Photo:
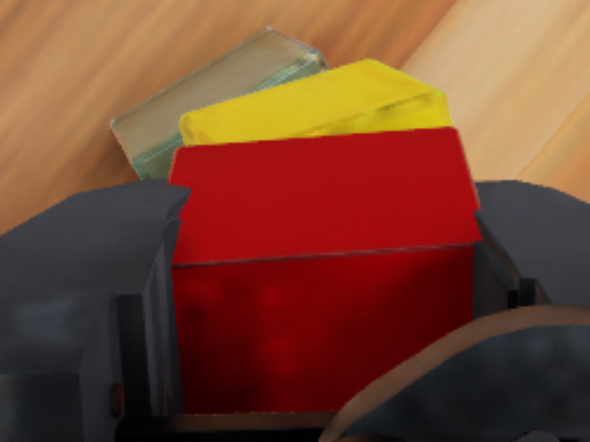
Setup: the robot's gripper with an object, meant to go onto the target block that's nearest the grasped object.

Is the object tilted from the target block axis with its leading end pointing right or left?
right

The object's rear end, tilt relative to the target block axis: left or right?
left

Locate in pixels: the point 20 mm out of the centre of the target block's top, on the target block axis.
[419, 288]

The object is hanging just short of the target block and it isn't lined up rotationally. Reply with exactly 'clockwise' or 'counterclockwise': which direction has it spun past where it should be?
clockwise

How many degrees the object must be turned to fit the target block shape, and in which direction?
8° counterclockwise

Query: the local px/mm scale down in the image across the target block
8.0

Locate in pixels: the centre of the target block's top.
[363, 237]

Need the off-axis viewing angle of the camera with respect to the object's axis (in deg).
26

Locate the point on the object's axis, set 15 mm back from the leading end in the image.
[327, 322]

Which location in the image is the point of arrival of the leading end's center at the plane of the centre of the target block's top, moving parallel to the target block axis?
[295, 224]

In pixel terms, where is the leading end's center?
[326, 255]

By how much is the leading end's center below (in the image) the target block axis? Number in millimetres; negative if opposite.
-2

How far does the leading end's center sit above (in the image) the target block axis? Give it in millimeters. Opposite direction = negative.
2

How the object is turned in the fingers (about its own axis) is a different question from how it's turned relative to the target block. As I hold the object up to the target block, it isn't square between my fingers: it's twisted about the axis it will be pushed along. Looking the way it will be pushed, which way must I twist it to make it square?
Clockwise

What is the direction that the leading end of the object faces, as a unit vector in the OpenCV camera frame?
[0.00, -0.42, 0.91]

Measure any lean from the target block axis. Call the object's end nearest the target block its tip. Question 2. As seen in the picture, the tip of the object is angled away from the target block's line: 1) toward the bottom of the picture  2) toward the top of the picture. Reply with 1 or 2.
2

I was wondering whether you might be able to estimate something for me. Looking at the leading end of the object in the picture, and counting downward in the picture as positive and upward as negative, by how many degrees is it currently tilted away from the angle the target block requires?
-9°

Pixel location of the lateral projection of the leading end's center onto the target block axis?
[398, 270]
